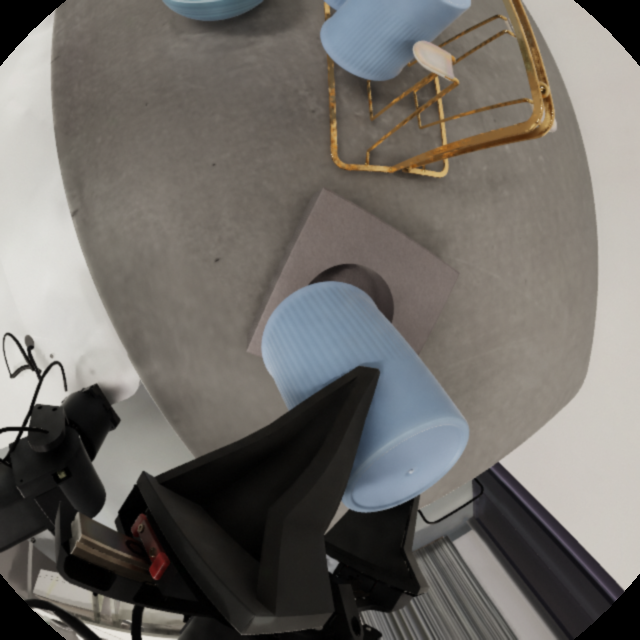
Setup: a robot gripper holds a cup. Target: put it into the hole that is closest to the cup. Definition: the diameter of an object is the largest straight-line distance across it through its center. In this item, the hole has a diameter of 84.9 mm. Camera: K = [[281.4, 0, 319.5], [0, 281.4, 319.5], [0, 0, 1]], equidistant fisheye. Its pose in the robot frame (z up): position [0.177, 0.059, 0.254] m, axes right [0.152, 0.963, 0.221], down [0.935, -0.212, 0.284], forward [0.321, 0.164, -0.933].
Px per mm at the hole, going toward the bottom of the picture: 1.2
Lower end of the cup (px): [324, 342]
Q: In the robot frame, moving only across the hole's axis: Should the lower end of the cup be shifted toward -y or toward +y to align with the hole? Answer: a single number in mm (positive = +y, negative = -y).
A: +30.9
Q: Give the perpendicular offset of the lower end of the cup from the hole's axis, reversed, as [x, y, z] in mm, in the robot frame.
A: [0.3, 30.9, 0.0]
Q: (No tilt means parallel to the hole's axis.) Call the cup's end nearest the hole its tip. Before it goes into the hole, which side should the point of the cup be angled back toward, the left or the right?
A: It should be angled back toward the right.
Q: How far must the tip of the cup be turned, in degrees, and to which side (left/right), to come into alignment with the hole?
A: 4.1 degrees, right
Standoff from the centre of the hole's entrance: 44.0 mm
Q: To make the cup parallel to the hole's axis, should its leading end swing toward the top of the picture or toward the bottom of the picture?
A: Down
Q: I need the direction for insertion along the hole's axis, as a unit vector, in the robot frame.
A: [0.00, 0.00, -1.00]
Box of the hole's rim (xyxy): [297, 263, 393, 361]
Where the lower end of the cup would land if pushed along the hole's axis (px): [311, 322]
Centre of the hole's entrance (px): [348, 315]
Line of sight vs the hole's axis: 24.4°
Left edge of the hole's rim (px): [297, 318]
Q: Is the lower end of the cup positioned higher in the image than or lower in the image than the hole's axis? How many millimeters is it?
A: Lower, 4.5 mm
